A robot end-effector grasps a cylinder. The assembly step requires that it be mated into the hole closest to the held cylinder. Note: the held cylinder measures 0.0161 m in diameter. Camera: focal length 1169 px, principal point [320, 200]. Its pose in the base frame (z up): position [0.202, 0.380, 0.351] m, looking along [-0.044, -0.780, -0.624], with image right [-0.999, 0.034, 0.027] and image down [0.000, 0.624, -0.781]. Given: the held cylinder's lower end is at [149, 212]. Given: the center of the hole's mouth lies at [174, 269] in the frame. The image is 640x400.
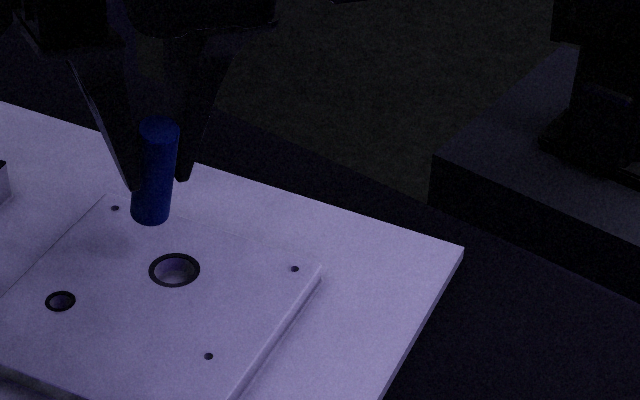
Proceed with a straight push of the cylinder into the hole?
No. Tilt the cylinder's back end 7 degrees left and 11 degrees to the far side, pivoting on its bottom. Move the cylinder 8 mm right and 5 mm to the near side. Then push it straight in.
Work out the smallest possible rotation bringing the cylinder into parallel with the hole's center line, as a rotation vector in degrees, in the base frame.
[10, 8, 0]
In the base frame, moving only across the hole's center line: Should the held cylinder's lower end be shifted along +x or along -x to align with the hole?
-x
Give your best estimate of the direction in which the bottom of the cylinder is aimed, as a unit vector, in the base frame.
[0.14, -0.17, -0.98]
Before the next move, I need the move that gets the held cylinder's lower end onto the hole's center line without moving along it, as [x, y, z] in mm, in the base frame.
[-9.0, 4.0, 0.0]
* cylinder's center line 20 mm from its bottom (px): [153, 179]
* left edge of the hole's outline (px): [153, 271]
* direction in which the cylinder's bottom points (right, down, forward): [-0.18, 0.66, 0.73]
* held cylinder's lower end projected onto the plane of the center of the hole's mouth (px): [153, 263]
